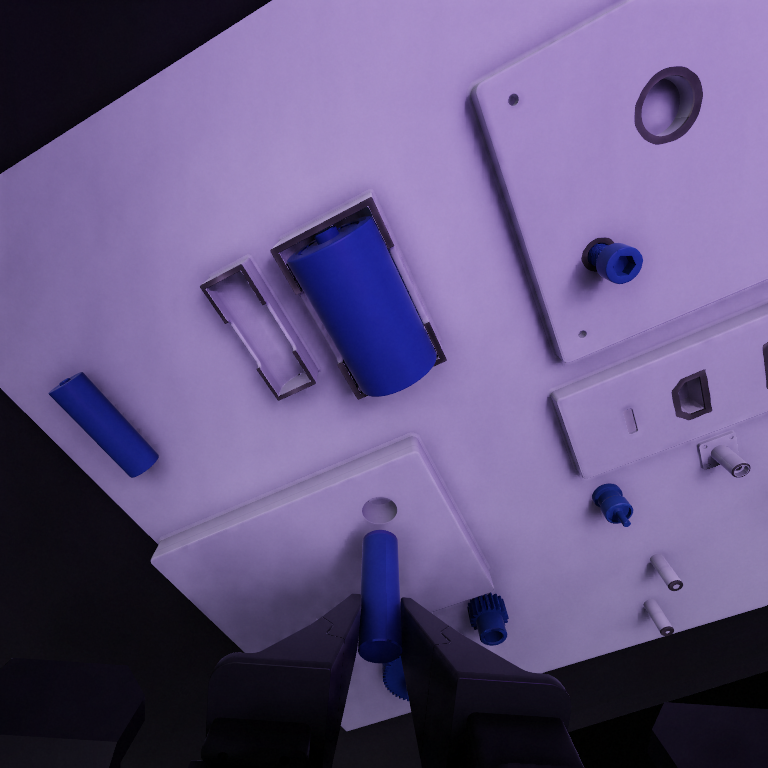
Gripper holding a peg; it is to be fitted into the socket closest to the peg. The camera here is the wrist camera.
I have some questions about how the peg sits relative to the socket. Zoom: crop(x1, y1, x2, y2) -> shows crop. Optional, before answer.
crop(290, 450, 510, 670)
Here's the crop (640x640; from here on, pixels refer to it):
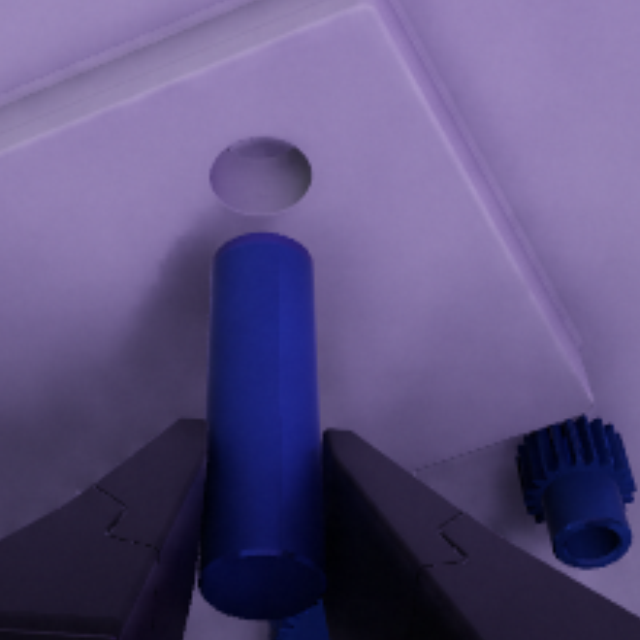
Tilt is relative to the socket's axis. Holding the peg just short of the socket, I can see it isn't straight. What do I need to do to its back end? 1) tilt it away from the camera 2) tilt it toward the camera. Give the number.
2
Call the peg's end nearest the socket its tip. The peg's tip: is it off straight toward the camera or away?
Toward, by 3.8°.
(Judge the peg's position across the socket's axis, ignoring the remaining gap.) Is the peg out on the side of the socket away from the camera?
Yes
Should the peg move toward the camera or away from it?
toward
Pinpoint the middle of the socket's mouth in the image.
(261, 177)
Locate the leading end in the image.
(262, 264)
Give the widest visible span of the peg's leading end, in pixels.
102 px
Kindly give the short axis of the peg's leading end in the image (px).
69 px
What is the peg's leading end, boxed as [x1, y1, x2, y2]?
[211, 229, 313, 298]
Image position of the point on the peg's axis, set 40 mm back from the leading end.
(261, 515)
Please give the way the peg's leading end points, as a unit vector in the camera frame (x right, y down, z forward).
[-0.01, -0.52, 0.86]
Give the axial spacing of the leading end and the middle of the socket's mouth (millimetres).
16.1 mm
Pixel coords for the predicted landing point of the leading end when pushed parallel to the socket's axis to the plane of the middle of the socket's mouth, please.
(260, 190)
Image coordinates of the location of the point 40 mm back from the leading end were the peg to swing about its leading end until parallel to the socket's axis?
(269, 502)
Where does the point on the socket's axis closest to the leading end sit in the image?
(263, 251)
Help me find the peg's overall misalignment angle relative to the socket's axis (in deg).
4.1°
